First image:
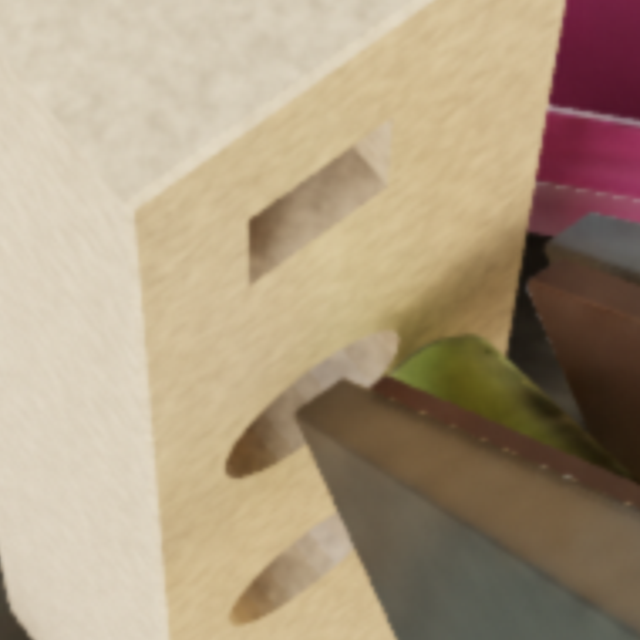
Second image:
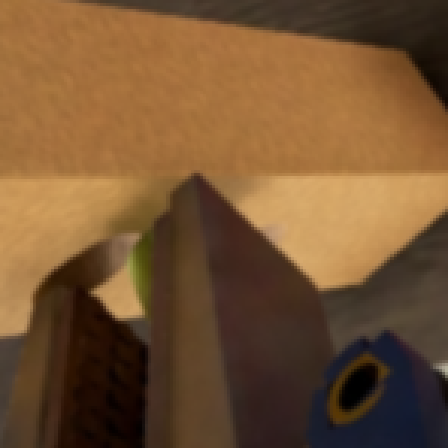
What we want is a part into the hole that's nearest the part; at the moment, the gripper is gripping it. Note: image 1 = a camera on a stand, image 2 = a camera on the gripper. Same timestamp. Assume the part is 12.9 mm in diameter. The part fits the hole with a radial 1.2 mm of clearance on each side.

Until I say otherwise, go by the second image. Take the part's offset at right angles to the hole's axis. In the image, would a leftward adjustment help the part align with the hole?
Yes
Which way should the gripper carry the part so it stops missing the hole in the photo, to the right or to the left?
It should carry it to the left.
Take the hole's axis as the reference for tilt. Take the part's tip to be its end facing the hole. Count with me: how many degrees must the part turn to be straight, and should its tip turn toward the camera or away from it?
15 degrees, toward the camera.
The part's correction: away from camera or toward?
Toward the camera.
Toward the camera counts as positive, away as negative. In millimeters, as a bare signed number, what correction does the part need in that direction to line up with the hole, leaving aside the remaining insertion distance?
2
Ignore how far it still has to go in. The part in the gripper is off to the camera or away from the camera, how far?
Away from the camera, 2 mm.
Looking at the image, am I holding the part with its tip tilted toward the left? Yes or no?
No
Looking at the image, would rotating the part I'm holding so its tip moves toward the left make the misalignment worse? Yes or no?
No
